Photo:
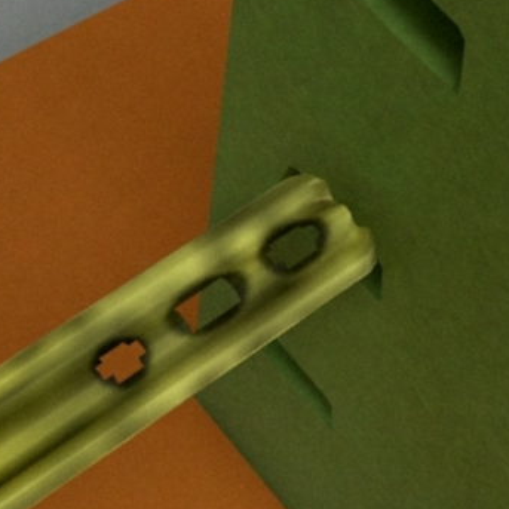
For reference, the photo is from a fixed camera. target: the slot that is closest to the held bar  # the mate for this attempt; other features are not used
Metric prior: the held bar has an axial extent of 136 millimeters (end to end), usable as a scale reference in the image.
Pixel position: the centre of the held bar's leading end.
[345, 209]
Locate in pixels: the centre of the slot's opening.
[331, 229]
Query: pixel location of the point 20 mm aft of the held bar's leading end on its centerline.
[191, 313]
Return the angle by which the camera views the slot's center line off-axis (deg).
64
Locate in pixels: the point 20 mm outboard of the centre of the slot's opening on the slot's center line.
[188, 321]
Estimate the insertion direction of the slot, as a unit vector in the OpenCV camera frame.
[0.78, -0.53, 0.33]
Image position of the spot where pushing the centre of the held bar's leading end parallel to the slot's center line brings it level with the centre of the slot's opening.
[365, 197]
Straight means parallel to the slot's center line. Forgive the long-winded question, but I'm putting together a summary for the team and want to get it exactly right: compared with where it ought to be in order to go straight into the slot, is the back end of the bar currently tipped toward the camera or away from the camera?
Away
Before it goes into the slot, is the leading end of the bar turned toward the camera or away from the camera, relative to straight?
toward
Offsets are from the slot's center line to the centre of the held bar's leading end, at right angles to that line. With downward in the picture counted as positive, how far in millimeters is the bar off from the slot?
-1 mm
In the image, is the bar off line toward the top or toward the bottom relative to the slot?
Toward the top
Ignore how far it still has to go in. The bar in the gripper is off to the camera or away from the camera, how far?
To the camera, 11 mm.
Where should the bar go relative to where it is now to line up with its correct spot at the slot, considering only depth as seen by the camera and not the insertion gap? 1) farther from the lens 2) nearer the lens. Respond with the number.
1
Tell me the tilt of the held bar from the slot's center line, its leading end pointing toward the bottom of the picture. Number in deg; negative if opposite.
-1
